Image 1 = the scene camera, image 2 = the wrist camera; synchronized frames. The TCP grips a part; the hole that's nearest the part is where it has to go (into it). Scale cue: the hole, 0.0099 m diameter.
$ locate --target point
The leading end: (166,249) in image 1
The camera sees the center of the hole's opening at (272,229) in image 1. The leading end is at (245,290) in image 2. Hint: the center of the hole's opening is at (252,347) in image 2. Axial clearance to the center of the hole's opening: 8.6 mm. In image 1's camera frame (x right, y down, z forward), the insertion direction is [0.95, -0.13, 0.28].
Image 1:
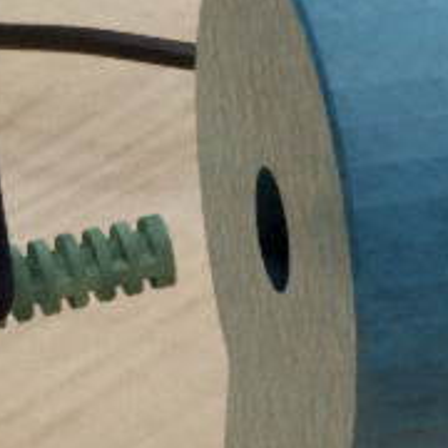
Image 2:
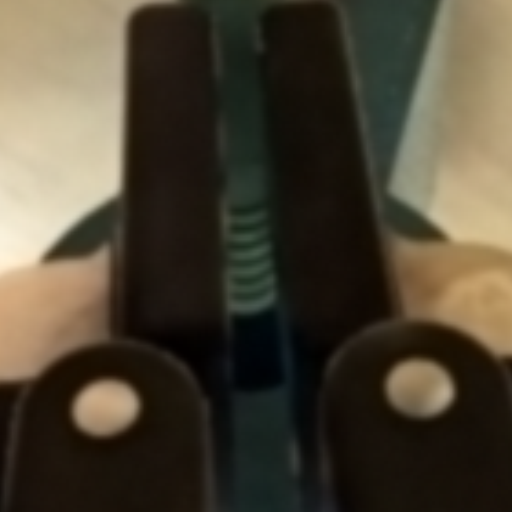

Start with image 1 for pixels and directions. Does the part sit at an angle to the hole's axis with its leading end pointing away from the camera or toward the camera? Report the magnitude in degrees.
toward, 2°

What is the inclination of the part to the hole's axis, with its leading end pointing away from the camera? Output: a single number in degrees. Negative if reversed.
-2

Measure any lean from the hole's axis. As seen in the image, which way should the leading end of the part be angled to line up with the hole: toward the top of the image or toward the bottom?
bottom
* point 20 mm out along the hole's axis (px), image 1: (19,263)
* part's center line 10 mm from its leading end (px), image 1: (40,277)
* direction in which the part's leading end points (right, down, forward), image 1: [0.94, -0.22, 0.25]
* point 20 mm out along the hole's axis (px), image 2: (248,210)
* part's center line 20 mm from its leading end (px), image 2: (237,127)
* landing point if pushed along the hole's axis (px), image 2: (246,345)
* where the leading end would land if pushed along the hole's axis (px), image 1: (274,235)

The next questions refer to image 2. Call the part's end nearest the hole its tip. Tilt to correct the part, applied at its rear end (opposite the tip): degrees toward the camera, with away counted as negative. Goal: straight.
5°

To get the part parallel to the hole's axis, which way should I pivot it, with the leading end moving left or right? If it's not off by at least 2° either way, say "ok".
ok

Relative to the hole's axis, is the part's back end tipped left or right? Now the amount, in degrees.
left, 1°
